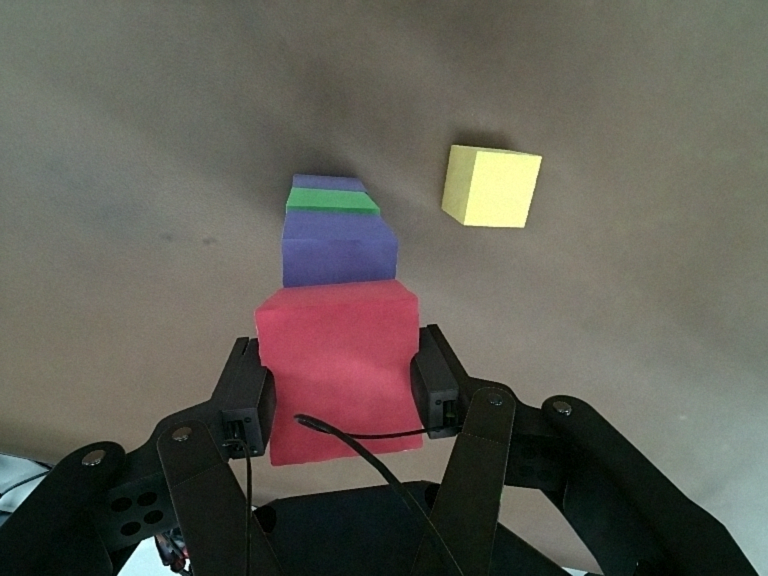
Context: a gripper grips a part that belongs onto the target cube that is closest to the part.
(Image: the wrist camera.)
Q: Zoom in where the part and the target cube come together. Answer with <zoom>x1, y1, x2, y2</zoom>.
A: <zoom>160, 180, 530, 550</zoom>
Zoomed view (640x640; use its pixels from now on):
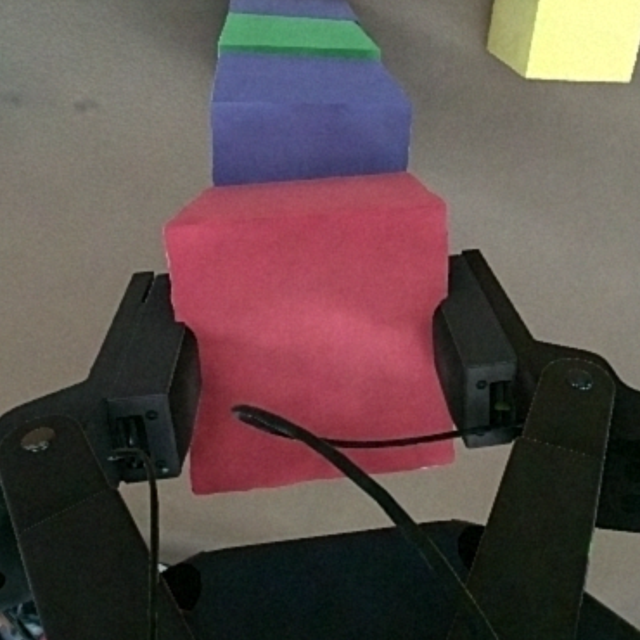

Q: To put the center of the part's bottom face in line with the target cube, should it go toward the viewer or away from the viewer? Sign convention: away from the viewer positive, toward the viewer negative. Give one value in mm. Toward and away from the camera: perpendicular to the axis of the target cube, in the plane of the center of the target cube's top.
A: -21.4

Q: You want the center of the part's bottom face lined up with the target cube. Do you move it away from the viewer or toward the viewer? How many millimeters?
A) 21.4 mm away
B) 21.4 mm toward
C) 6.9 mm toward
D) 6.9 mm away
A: B

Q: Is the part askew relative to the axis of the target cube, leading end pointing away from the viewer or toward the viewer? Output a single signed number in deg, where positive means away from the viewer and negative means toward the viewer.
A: 17

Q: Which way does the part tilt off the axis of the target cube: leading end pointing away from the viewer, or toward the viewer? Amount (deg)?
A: Away, 17°

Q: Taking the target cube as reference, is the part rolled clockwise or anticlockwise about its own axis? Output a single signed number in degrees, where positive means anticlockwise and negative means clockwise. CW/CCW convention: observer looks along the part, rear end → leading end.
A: 5

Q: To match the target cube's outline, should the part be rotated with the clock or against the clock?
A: with

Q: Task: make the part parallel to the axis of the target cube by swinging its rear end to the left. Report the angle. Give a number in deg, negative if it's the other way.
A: -2

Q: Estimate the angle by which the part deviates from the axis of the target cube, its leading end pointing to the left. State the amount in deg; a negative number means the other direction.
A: -2
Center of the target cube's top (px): (311, 195)
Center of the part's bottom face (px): (315, 273)
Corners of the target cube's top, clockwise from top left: (208, 97), (415, 103), (395, 275), (214, 281)
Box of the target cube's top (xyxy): [208, 97, 415, 281]
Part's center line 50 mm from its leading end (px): (318, 338)
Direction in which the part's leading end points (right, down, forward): [-0.12, -0.16, 0.98]
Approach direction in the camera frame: [-0.19, -0.44, 0.88]
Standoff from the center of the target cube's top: 10.2 mm
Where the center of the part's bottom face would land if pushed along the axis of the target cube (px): (312, 255)
